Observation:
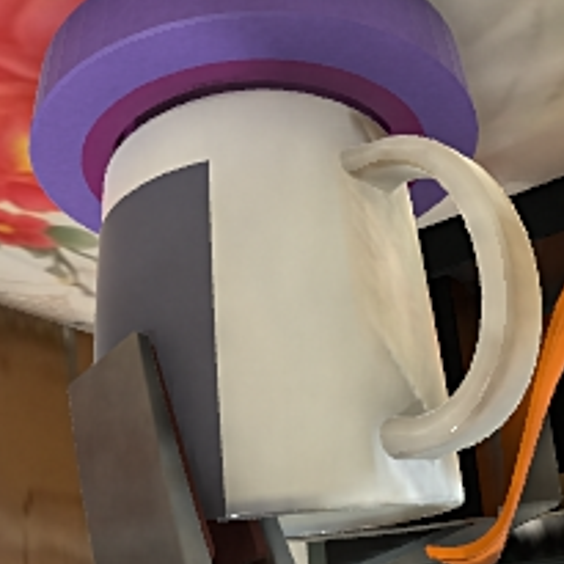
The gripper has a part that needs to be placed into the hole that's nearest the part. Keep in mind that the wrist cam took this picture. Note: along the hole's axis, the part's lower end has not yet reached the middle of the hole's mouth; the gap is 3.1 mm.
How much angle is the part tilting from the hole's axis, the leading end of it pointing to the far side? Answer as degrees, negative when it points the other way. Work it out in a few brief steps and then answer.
If it were straight, the part would be seen about 59° from end-on
It's seen about 56° from end-on
Its back end leans 59 - 56 = 3° to the near side, so its leading end points to the far side
Answer: 3
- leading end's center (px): (253, 175)
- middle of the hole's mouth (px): (255, 173)
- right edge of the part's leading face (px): (387, 167)
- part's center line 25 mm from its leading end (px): (259, 256)
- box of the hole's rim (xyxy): [109, 80, 399, 237]
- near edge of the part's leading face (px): (249, 85)
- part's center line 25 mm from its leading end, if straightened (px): (257, 258)
